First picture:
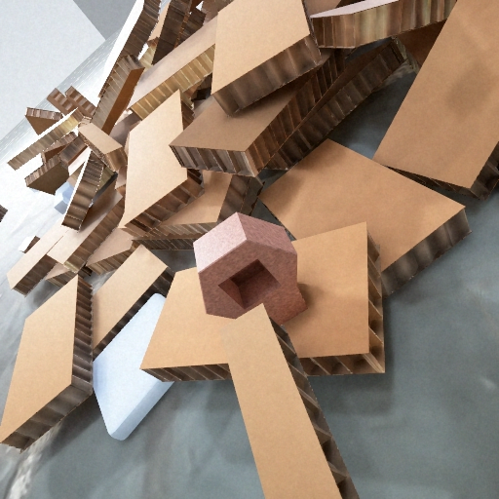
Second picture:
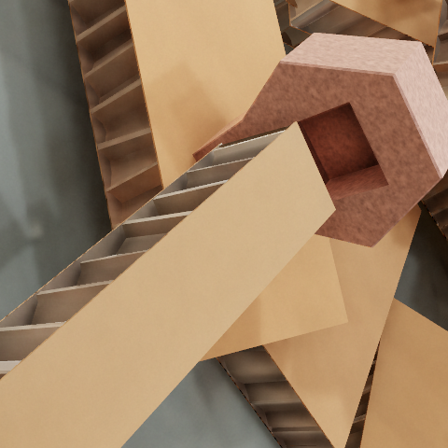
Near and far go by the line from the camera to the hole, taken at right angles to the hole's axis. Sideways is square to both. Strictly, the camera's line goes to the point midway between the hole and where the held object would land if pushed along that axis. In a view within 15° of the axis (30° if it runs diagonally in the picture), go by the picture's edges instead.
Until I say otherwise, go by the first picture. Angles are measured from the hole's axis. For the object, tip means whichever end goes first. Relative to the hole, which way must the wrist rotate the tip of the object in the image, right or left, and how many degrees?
Right, 3 degrees
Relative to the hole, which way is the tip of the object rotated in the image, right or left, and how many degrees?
Left, 3 degrees
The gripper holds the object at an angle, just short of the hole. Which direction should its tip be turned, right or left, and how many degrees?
Right, 3 degrees
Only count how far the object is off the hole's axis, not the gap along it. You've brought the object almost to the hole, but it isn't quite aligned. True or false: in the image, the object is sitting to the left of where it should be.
True
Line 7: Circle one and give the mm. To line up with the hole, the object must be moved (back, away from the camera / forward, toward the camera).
Forward, toward the camera, 5.2 mm
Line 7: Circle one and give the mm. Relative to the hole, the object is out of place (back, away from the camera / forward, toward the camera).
Back, away from the camera, 5.2 mm
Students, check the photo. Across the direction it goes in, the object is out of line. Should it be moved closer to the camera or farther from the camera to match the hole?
Closer
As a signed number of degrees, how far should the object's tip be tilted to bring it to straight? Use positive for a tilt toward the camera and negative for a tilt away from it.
-7°
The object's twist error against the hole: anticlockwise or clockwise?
The twist error is clockwise.
